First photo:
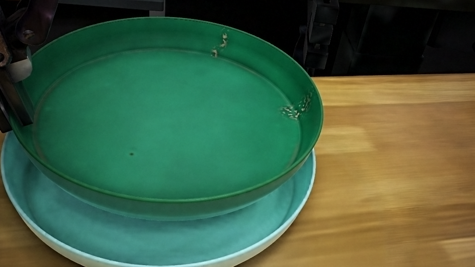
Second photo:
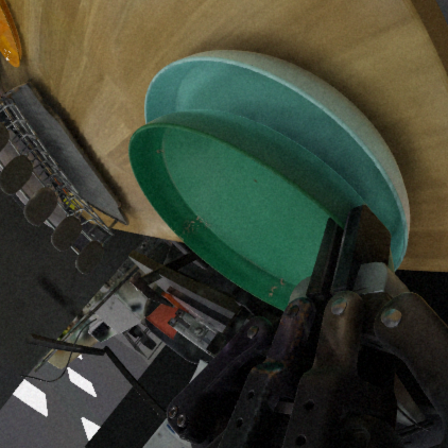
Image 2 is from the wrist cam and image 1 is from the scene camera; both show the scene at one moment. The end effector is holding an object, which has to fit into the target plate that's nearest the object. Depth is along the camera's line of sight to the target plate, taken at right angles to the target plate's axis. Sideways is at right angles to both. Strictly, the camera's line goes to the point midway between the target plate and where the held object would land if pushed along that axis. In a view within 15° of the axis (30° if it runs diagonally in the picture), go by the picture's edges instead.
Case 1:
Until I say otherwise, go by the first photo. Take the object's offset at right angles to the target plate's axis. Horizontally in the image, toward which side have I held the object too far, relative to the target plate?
The right.
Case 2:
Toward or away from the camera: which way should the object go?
Toward the camera
